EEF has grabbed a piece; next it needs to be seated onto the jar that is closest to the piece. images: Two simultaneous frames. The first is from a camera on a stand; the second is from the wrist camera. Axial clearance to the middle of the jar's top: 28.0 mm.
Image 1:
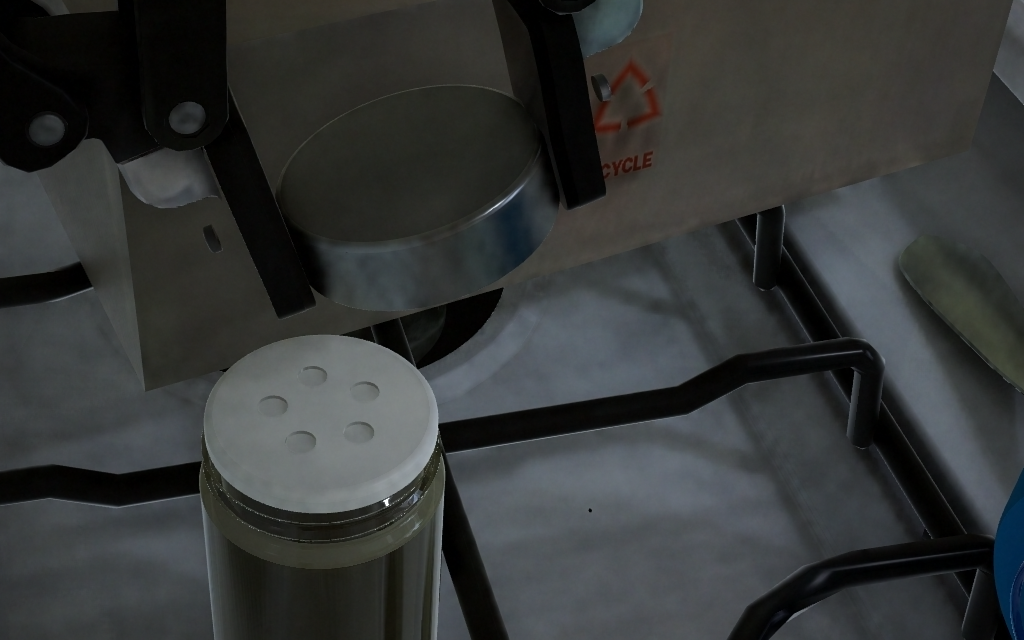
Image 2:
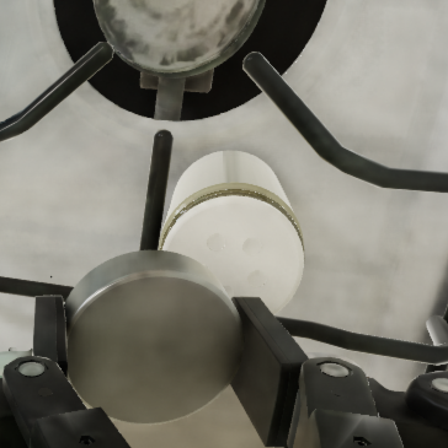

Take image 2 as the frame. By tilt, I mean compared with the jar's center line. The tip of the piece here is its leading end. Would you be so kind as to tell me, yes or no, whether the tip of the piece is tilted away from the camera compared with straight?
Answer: No
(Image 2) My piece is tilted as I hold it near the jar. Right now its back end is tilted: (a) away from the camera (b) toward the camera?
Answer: a
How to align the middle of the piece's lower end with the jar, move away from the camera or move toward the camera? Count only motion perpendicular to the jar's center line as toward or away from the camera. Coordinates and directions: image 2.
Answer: toward
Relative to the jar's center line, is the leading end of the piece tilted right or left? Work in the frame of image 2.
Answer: left
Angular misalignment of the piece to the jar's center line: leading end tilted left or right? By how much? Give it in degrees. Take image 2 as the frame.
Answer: left, 14.8°
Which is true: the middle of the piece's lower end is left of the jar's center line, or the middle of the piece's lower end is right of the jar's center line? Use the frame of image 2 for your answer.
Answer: left
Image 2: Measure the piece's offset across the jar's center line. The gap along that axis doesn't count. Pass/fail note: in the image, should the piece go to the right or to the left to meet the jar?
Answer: To the right
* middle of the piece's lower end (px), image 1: (428, 224)
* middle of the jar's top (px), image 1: (321, 409)
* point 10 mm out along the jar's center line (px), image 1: (320, 366)
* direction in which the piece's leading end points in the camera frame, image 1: [0.22, 0.75, 0.62]
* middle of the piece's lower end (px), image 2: (144, 327)
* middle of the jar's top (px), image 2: (230, 266)
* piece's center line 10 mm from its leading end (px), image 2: (150, 348)
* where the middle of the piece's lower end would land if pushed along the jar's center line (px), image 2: (153, 292)
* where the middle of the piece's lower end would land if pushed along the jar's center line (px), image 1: (423, 349)
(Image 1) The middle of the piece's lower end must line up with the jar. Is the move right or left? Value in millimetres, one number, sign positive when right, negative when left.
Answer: -17.5
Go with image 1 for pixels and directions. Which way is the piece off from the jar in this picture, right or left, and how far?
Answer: Right, 17.5 mm
